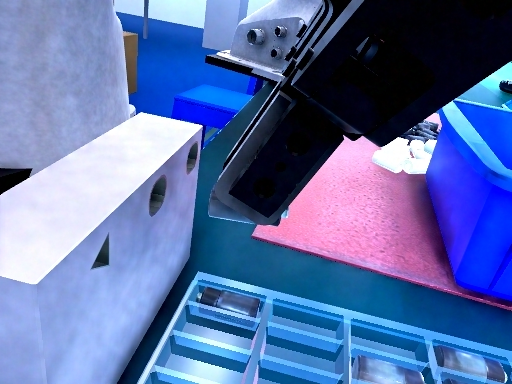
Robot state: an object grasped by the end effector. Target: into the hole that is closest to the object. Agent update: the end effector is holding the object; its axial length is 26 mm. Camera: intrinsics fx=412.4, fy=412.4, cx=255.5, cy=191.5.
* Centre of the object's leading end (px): (211, 199)
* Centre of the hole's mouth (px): (158, 195)
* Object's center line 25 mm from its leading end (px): (284, 211)
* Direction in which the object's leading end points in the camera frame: [-0.99, -0.16, 0.02]
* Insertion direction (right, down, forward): [-0.97, -0.22, 0.09]
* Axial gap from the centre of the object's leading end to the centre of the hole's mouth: 17.7 mm
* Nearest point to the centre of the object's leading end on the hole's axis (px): (208, 207)

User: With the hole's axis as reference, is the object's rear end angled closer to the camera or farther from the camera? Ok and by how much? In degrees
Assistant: Farther, 4°

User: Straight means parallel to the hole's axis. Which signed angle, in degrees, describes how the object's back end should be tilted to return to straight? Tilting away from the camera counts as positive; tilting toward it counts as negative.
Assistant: -4°

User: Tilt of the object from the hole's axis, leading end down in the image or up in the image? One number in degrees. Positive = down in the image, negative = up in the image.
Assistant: +4

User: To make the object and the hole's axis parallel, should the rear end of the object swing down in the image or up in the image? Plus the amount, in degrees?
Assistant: Down, 4°

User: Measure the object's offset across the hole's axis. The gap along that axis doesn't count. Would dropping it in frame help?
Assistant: Yes

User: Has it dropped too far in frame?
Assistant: No
